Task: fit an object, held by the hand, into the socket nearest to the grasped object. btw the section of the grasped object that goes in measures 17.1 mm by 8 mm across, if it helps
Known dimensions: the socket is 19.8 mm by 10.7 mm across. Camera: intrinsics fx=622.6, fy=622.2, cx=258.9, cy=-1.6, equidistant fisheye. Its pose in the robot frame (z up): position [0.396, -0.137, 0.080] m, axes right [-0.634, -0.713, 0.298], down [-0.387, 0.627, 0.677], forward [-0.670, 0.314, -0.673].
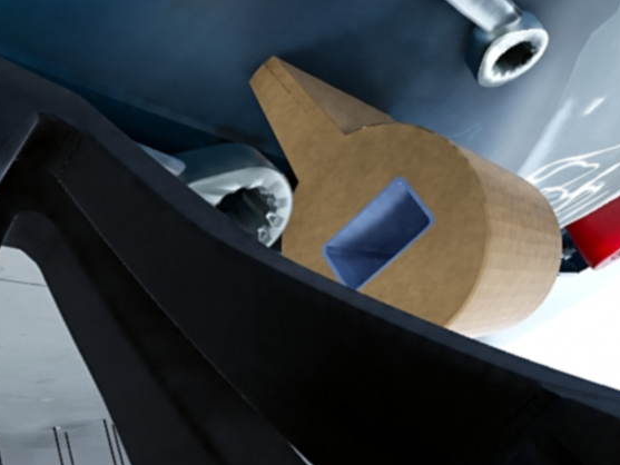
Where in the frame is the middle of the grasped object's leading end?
[271, 218]
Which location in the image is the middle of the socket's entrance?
[375, 236]
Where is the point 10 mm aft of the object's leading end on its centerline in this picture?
[222, 202]
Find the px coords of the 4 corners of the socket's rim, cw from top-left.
[323, 248], [398, 178], [432, 222], [351, 293]
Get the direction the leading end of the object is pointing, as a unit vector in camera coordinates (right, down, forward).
[0.72, 0.44, 0.54]
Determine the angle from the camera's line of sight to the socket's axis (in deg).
30°
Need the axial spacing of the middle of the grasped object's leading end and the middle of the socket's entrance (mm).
24.1 mm
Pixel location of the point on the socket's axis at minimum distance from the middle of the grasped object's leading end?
[295, 222]
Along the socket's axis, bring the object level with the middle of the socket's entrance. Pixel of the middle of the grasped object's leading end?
[353, 233]
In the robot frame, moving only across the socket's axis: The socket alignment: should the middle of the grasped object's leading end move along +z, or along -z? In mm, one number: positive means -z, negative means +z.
-2.8
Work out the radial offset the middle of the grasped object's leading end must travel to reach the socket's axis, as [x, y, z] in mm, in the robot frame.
[0.0, -3.7, 2.8]
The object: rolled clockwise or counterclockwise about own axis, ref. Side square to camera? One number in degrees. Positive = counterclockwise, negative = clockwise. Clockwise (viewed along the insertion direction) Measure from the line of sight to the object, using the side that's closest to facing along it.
-21
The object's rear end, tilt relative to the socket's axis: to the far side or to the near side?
far side
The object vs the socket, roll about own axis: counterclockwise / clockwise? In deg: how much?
counterclockwise, 16°
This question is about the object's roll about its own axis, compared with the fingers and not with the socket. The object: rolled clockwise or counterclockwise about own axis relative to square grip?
counterclockwise
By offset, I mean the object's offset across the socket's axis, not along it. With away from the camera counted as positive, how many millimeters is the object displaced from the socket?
4.6 mm
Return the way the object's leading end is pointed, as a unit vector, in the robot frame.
[-0.99, -0.07, 0.14]
